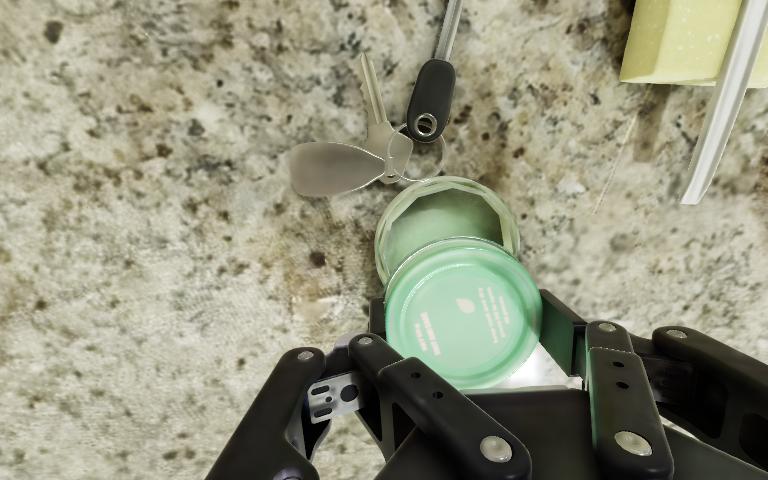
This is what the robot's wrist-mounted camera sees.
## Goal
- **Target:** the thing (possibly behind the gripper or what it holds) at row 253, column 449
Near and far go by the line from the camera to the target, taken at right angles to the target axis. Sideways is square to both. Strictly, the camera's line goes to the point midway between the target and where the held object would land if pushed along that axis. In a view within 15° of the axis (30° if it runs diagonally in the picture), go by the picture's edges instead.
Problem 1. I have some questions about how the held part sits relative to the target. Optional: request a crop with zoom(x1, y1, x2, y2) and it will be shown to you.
zoom(260, 130, 590, 460)
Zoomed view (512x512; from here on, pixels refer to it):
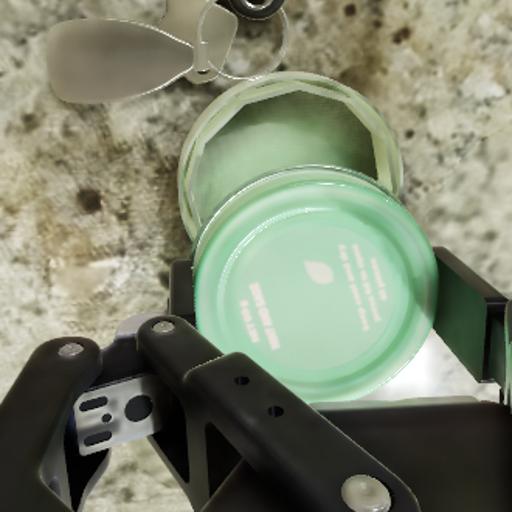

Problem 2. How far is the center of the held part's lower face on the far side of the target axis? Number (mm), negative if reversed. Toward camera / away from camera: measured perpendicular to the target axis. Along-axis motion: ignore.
+25.5

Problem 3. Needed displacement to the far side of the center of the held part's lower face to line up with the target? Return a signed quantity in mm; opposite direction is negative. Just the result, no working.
-25.5

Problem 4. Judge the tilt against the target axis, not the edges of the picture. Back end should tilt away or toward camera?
away
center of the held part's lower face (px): (305, 279)
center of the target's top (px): (293, 191)
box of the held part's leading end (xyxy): [186, 162, 424, 384]
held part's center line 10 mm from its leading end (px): (313, 293)
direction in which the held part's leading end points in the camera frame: [-0.01, -0.23, 0.97]
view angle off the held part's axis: 27°
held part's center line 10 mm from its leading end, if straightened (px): (314, 296)
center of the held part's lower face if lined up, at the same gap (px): (296, 196)
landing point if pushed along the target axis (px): (302, 273)
